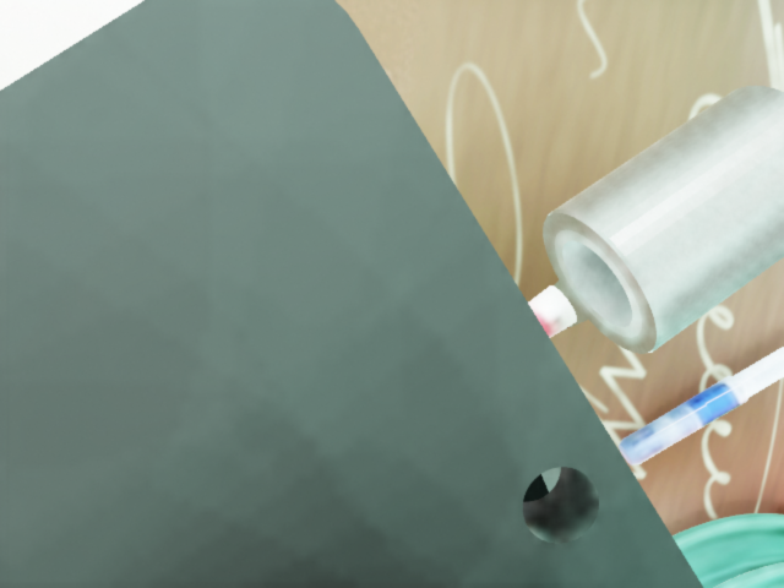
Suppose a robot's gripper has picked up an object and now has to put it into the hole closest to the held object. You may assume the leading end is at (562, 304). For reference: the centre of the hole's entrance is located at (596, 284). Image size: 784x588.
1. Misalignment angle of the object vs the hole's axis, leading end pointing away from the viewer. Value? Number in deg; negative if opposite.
-3

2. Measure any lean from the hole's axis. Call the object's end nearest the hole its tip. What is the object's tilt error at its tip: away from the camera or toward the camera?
The tip is off by 3° toward the camera.

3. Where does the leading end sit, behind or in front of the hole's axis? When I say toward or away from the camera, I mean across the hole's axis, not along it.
Behind

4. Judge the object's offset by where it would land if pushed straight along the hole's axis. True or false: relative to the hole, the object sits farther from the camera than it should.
True
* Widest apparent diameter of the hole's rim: 104 px
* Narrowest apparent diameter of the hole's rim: 39 px
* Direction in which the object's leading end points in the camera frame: [0.83, -0.55, 0.11]
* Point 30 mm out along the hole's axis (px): (463, 376)
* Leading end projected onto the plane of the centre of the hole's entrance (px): (587, 286)
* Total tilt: 3°
